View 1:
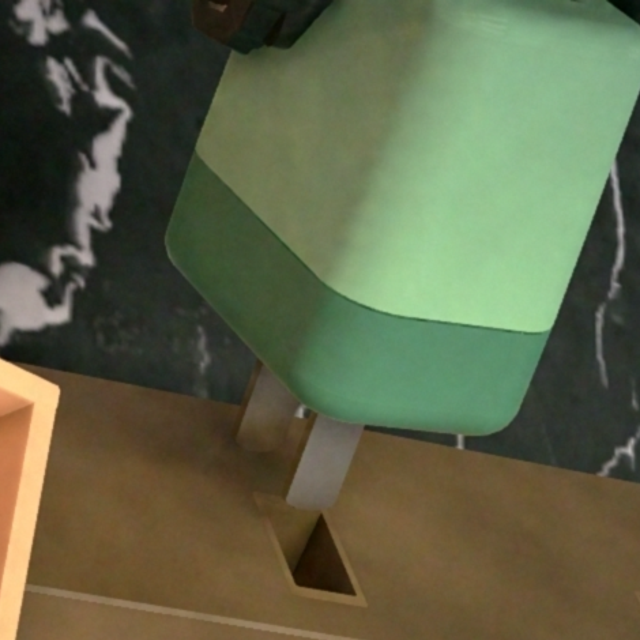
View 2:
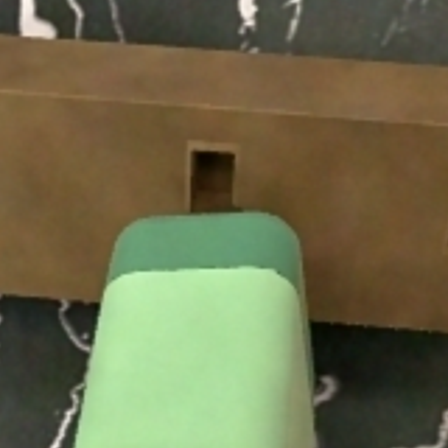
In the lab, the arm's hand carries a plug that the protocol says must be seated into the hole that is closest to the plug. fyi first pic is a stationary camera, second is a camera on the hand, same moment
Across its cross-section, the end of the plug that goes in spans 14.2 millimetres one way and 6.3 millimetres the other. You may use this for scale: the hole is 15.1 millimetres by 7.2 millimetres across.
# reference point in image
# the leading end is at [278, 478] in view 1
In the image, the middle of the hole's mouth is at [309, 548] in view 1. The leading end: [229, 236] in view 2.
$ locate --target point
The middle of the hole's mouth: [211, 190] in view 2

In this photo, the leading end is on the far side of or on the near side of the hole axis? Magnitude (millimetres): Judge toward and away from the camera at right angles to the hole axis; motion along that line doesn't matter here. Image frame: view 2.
far side, 6.1 mm

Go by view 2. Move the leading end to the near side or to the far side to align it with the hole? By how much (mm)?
near side, 6.1 mm

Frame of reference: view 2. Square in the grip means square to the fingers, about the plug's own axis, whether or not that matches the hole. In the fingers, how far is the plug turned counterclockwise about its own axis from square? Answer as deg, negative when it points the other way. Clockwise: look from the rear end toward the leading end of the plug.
9.4
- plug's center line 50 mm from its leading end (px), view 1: [438, 50]
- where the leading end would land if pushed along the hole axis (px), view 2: [230, 222]
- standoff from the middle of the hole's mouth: 4.0 mm
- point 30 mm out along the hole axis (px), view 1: [416, 316]

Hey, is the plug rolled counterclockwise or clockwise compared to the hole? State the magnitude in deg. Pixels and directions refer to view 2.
counterclockwise, 9.8°

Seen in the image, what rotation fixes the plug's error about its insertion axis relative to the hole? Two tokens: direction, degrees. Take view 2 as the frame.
clockwise 9.8

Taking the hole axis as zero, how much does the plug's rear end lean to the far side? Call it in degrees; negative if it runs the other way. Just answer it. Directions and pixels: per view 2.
7.1

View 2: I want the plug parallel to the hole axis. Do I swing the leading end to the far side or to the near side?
far side
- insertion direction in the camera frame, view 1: [-0.34, 0.81, 0.47]
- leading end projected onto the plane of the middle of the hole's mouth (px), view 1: [264, 507]
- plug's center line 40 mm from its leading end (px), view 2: [208, 428]
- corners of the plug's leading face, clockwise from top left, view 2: [204, 205], [242, 203], [252, 265], [216, 267]
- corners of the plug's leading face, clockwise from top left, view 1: [225, 443], [274, 448], [332, 513], [281, 509]

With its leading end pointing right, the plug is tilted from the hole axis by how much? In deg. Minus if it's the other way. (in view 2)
-1.0

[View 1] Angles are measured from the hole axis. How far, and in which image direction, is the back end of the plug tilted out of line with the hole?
3.7° to the left

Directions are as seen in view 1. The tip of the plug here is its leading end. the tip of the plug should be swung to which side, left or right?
left
